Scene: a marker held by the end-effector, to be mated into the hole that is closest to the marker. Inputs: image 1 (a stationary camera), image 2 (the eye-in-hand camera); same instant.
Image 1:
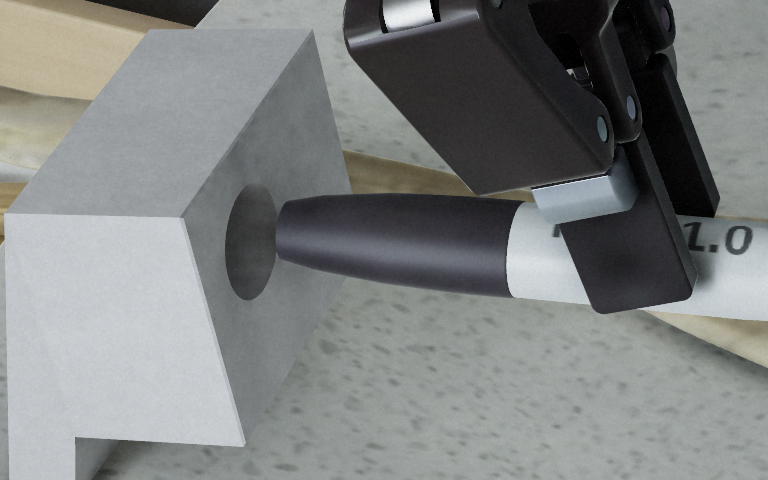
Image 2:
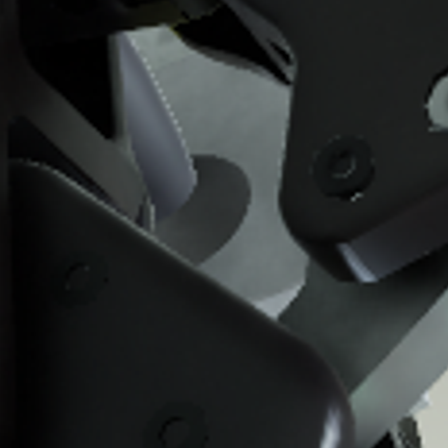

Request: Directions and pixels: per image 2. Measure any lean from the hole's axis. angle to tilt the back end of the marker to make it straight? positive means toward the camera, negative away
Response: +7°
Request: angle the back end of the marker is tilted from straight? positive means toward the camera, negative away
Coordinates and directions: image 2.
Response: -7°
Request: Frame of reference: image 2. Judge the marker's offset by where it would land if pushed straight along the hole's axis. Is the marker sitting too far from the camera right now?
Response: No
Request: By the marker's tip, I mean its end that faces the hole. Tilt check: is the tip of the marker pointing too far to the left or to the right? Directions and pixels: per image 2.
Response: right
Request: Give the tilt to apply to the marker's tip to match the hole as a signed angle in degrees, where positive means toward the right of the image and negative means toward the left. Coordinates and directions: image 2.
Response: -2°
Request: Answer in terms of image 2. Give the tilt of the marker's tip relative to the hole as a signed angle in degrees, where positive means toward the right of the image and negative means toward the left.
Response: +2°
